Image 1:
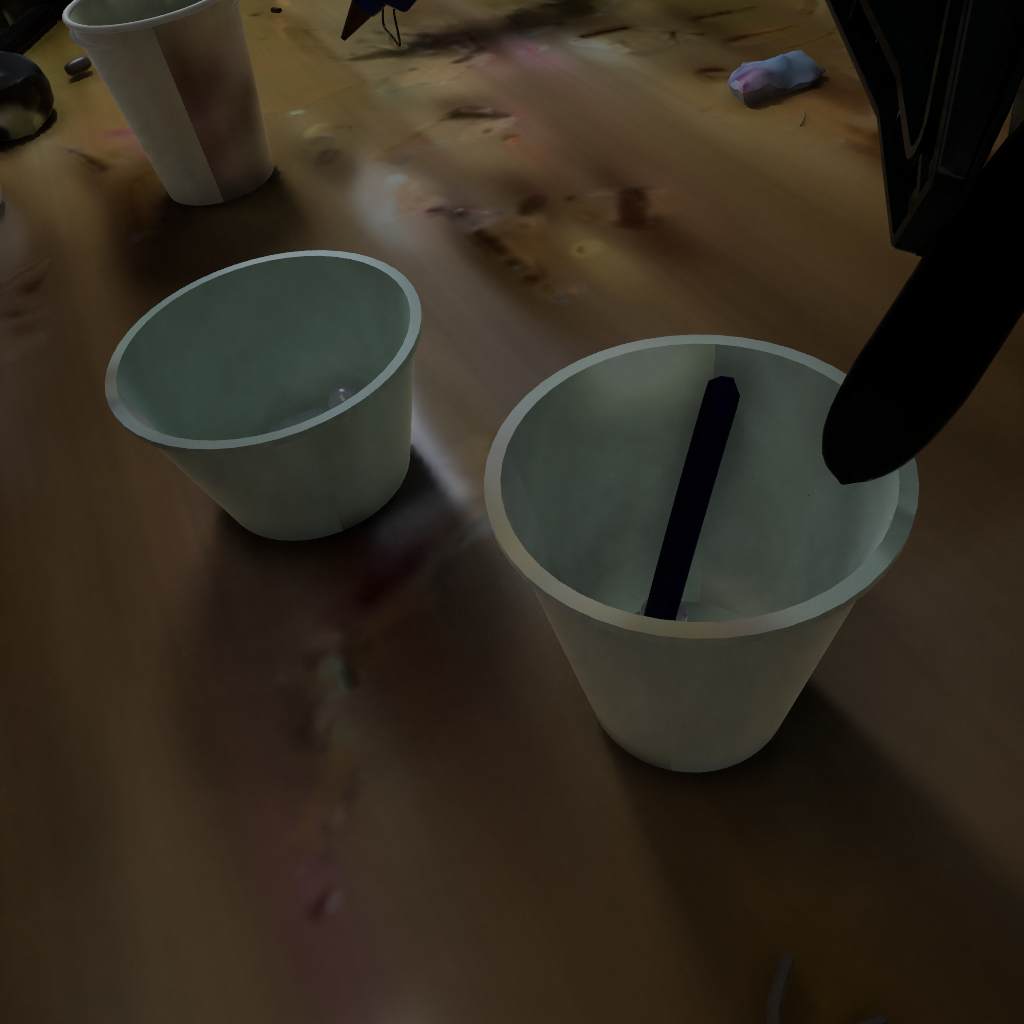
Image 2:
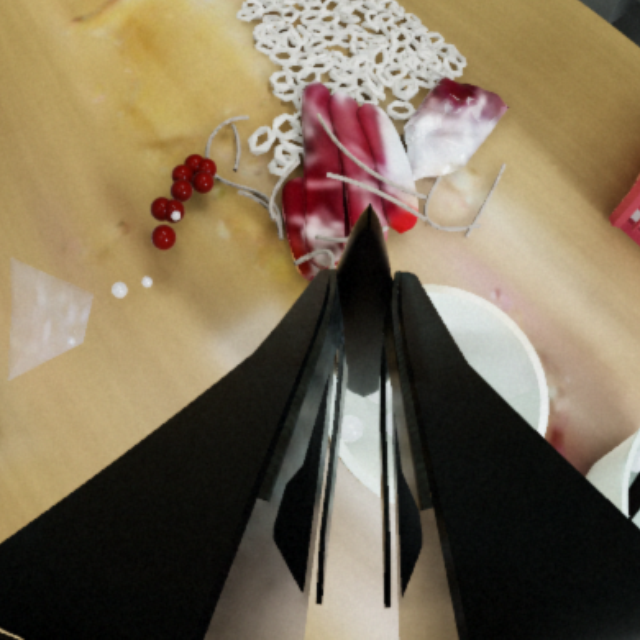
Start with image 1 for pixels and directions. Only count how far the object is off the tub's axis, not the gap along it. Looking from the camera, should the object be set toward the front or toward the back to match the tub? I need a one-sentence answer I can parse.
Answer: It should be set toward the back.
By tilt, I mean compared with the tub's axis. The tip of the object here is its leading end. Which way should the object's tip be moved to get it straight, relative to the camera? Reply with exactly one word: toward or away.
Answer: toward
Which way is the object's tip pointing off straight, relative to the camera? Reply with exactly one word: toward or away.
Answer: away
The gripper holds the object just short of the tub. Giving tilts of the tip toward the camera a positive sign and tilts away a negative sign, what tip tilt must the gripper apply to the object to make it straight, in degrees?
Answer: +9.2°
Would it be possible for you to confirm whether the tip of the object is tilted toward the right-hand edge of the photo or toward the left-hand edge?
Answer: It is tilted toward the left-hand edge.
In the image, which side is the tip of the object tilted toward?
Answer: Left
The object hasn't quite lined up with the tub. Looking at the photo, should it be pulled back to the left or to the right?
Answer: It should be pulled back to the left.
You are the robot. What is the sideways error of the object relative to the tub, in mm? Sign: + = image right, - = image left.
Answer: +25.3 mm
